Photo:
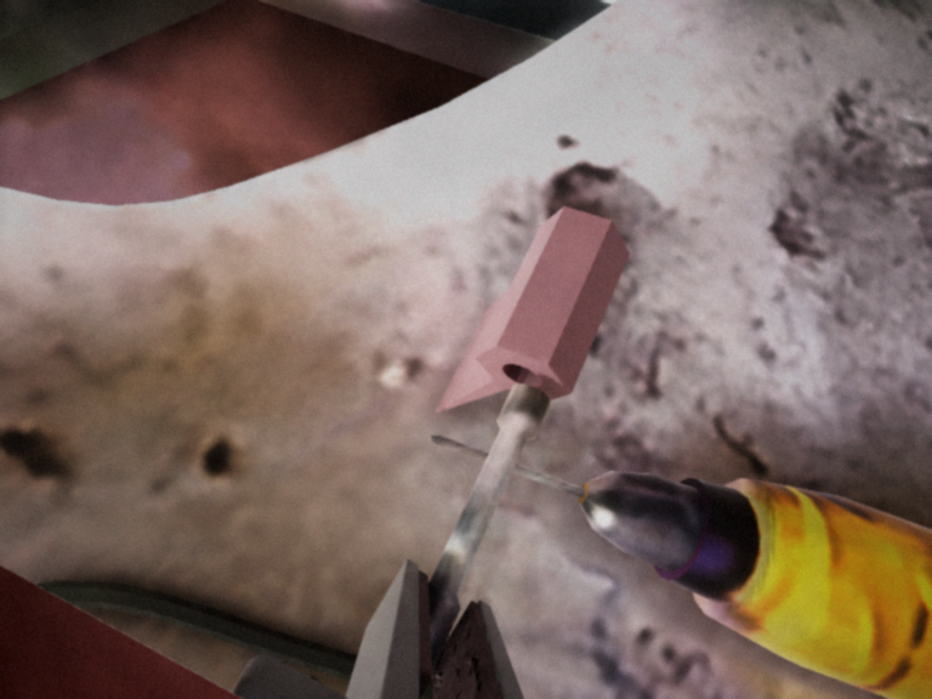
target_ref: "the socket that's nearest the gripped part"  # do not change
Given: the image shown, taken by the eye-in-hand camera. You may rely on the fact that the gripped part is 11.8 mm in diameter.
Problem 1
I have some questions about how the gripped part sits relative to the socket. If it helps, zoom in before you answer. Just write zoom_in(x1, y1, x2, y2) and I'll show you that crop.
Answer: zoom_in(420, 290, 640, 510)
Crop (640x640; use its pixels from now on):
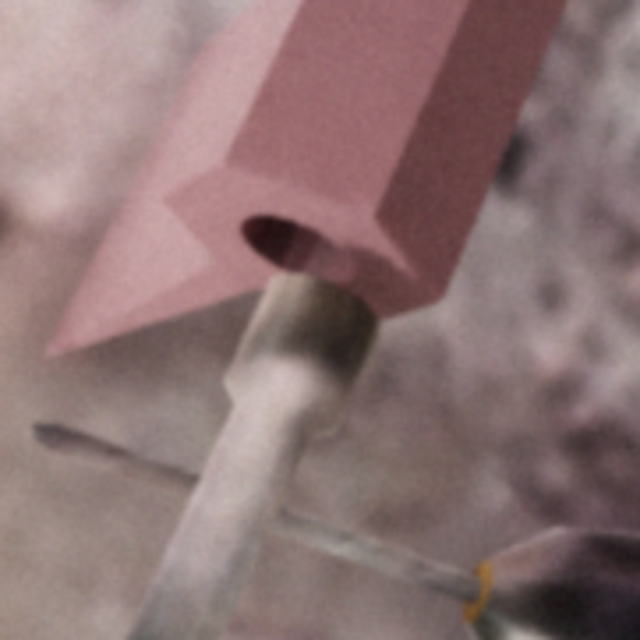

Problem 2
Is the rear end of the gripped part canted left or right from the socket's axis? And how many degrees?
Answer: 0 degrees

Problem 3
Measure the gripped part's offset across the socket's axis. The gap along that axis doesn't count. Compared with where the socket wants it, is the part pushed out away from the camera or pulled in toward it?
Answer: Pulled in

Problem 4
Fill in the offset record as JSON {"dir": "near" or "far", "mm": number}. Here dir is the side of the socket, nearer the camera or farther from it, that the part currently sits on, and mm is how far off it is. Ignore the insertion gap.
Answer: {"dir": "near", "mm": 3.2}

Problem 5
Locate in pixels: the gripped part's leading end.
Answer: [324, 306]

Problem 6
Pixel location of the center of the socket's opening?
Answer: [297, 250]

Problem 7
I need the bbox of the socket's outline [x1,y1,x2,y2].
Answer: [240, 215, 355, 283]

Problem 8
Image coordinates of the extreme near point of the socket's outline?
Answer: [307, 226]

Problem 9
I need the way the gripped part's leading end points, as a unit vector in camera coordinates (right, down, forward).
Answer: [0.42, -0.81, 0.41]

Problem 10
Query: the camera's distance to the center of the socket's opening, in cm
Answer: 19.9 cm

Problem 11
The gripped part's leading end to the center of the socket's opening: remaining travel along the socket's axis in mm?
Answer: 5.7 mm

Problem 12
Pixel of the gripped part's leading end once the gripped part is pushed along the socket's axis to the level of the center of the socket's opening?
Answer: [346, 258]

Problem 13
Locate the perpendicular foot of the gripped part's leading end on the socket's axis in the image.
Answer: [275, 297]
